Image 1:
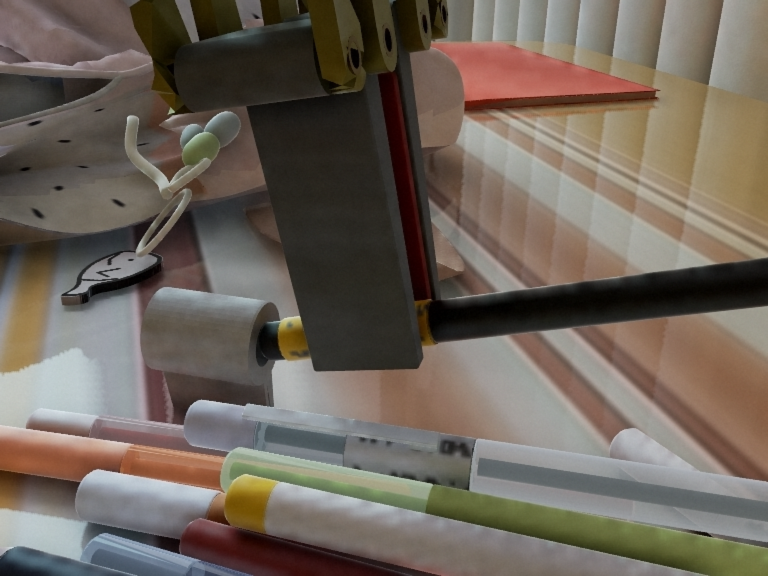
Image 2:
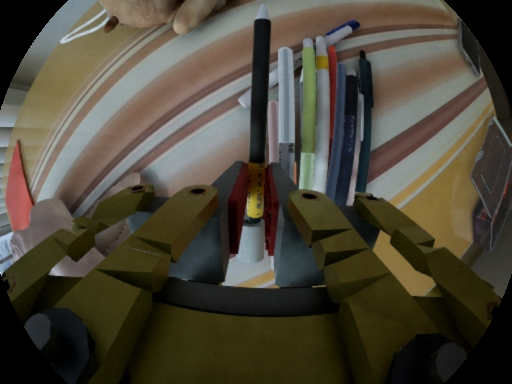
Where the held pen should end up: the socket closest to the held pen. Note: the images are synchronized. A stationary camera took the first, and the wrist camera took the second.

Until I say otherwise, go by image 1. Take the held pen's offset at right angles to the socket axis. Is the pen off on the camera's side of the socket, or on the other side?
the camera's side
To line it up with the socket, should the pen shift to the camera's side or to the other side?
the other side
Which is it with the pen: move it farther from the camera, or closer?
Move it farther from the camera, 2.9 mm.
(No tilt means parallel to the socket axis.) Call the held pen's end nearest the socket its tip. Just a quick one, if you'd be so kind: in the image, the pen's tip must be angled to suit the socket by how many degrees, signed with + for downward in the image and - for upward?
-13.9°
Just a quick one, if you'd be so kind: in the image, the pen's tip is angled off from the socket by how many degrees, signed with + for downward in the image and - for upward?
+13.9°
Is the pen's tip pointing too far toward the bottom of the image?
Yes
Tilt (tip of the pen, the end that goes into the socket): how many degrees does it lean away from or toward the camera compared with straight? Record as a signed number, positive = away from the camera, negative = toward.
8.1°
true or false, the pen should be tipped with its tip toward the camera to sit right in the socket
true
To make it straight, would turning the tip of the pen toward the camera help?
Yes
